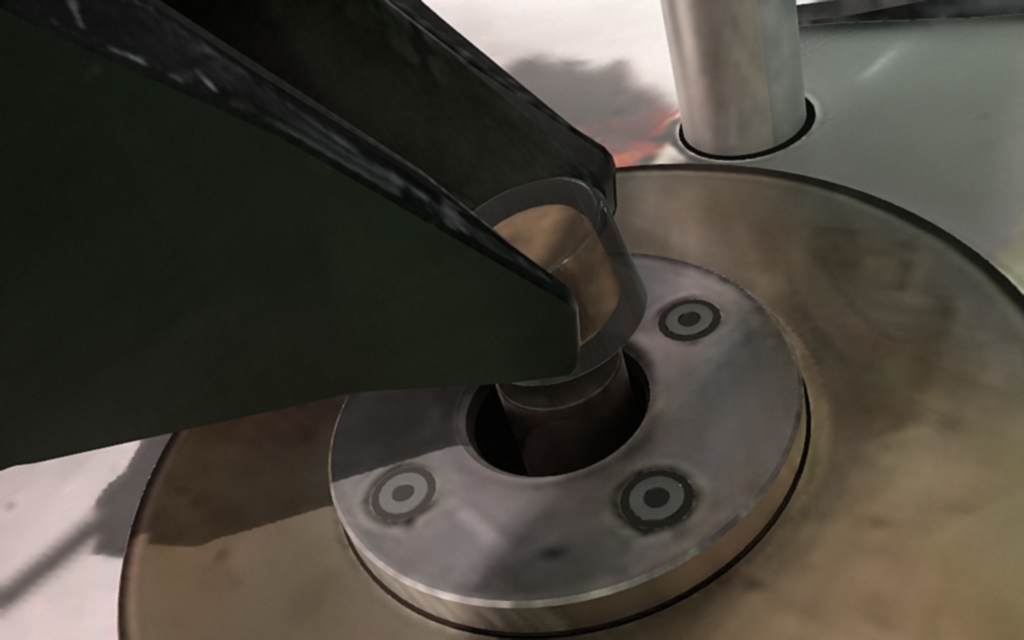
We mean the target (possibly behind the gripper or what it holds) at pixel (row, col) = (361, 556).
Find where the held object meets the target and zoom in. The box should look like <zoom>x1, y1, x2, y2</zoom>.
<zoom>420, 150, 750, 480</zoom>
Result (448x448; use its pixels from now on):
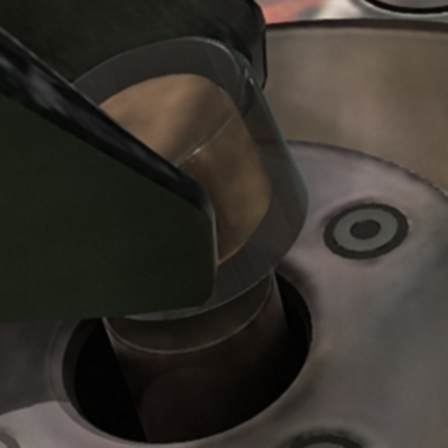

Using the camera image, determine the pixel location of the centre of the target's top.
(185, 287)

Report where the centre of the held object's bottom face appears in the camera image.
(197, 236)

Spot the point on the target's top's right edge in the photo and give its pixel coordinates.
(271, 261)

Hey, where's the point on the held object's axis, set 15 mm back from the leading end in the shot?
(138, 126)

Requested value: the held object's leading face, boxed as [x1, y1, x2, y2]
[89, 156, 310, 324]

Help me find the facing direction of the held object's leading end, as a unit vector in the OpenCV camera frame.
[0.41, 0.71, 0.57]

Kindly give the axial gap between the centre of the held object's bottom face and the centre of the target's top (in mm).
4.3 mm

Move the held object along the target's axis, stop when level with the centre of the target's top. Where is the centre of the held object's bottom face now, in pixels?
(206, 266)

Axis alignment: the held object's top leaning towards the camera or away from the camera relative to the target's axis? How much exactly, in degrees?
away, 2.5°

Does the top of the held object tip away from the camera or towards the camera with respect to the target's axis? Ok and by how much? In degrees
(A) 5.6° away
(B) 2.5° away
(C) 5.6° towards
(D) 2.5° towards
B

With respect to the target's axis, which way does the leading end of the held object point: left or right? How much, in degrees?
right, 9.4°

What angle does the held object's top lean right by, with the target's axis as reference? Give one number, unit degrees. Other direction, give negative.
-9.4

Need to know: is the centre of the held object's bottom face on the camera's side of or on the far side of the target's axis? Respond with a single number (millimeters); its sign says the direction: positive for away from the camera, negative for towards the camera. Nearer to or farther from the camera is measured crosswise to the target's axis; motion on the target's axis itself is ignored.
2.3

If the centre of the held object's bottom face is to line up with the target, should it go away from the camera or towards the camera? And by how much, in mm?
towards, 2.3 mm

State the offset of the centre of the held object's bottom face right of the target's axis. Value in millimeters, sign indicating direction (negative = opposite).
2.7
